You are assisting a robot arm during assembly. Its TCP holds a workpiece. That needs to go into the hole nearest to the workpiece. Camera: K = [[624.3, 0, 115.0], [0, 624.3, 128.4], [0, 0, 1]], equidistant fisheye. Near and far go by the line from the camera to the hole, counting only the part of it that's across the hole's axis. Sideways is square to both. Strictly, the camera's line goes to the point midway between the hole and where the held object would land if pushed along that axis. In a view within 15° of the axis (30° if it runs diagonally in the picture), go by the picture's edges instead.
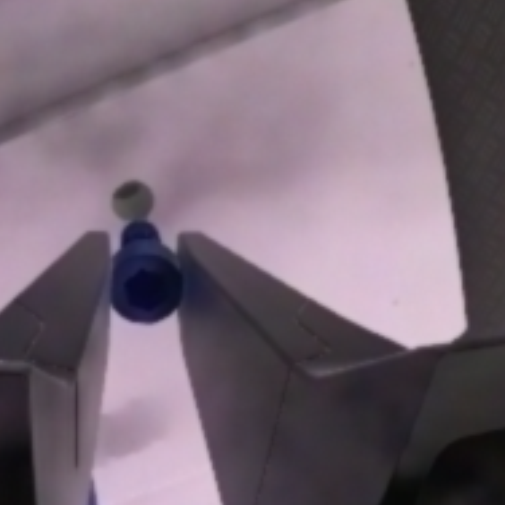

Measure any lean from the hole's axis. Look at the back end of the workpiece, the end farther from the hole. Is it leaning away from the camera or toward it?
Toward it
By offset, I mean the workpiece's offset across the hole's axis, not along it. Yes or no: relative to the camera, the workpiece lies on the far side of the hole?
Yes
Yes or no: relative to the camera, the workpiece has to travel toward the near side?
Yes
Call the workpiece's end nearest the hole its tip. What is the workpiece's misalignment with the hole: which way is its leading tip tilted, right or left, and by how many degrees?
Right, 6 degrees
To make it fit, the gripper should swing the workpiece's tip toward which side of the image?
Left
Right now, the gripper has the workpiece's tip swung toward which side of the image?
Right
